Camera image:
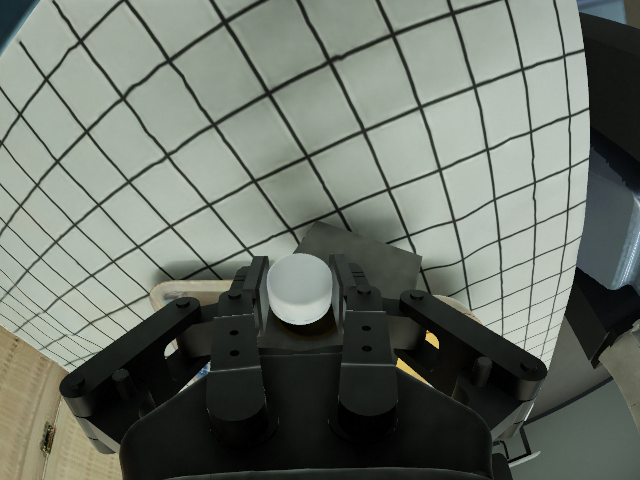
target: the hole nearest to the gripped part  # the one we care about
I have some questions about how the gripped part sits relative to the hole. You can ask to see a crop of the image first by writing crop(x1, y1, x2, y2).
crop(200, 240, 350, 390)
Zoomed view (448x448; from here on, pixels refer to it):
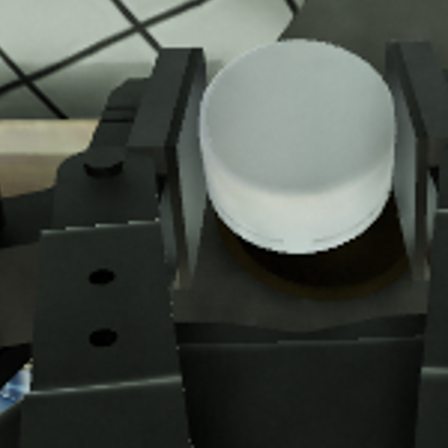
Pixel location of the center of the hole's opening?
(322, 209)
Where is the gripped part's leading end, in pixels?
(299, 172)
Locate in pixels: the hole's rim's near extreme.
(313, 287)
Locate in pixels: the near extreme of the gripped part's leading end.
(288, 253)
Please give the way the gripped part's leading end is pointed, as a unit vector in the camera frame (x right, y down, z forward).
[-0.03, 0.69, 0.73]
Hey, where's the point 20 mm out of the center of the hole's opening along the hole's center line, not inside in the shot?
(333, 135)
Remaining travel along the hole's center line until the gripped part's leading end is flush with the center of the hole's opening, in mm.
13.0 mm
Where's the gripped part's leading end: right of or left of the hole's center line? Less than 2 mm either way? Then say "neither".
left
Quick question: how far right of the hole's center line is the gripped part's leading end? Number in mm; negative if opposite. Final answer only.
-4.8
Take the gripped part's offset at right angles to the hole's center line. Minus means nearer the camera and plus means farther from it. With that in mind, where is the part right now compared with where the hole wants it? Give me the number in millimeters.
-2.8 mm
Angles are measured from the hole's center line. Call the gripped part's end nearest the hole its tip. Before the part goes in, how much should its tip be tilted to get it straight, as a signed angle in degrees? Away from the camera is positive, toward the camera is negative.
-7°
